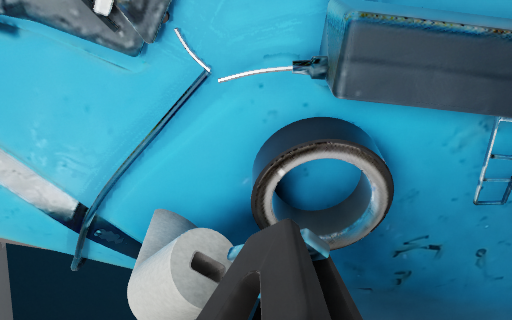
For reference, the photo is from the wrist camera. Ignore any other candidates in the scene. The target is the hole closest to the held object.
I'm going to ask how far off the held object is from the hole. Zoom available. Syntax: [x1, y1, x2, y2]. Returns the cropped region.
[160, 140, 340, 320]
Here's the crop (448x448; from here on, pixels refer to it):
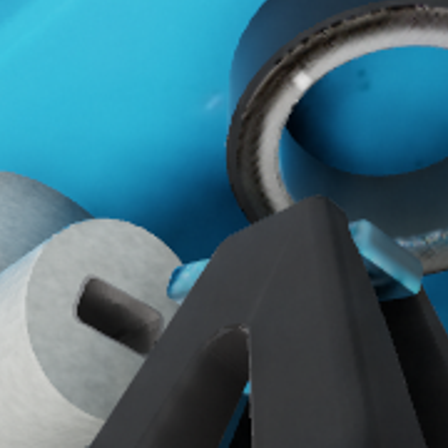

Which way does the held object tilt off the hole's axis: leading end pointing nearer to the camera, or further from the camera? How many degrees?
Nearer, 1 degree

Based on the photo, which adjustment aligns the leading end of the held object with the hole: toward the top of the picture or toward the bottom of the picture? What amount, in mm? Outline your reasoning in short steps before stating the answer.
Leading end at (196, 299), hole at (119, 316)
Gap along the axis ≈ 15.5 mm
Pushed straight in, it lands at (125, 336)
Its miss has a component of 20.4 px toward the bottom of the picture
Scale that way ≈ 8.28 px/mm
Offset = 20.4 / 8.28 = 2.5 mm
Answer: Up, 2.5 mm

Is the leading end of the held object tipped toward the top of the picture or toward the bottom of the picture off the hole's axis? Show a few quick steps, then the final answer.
Leading end at (196, 299)
20 mm back along its center line: (324, 272)
If it were straight, that would be at (307, 242)
The difference has a component of 34.7 px toward the bottom of the picture
At about 10.31 px/mm, that's 34.7 / 10.31 = 3.4 mm
Its tail end leans asin(3.4 / 20) = 10° that way, so its leading end points toward the top of the picture
Answer: Up
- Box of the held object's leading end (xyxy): [160, 264, 229, 335]
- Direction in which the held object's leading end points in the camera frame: [-0.66, 0.30, 0.68]
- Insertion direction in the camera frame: [-0.58, 0.45, 0.68]
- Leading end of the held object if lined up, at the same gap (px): (188, 278)
